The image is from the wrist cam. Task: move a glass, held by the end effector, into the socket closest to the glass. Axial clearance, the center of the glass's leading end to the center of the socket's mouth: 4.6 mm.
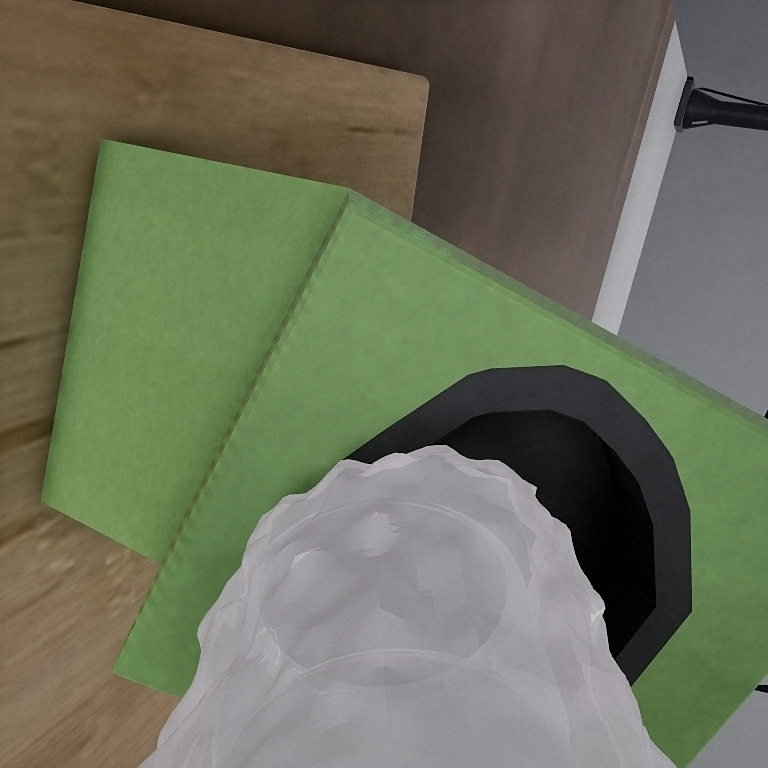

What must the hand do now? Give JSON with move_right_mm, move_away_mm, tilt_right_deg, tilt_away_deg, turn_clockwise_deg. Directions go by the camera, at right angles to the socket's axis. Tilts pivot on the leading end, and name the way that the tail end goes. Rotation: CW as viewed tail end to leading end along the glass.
{"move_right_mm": 14.4, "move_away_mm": 5.8, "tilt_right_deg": 2, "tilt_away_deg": -7, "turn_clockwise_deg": 0}

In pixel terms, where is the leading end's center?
[399, 591]

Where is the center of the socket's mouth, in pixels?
[491, 586]

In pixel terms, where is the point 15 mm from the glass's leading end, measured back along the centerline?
[406, 671]

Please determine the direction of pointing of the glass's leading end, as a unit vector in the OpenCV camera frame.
[-0.04, -0.44, 0.90]

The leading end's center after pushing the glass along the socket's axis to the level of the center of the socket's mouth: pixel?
[397, 574]

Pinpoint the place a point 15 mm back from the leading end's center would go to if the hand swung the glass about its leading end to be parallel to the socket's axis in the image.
[407, 661]
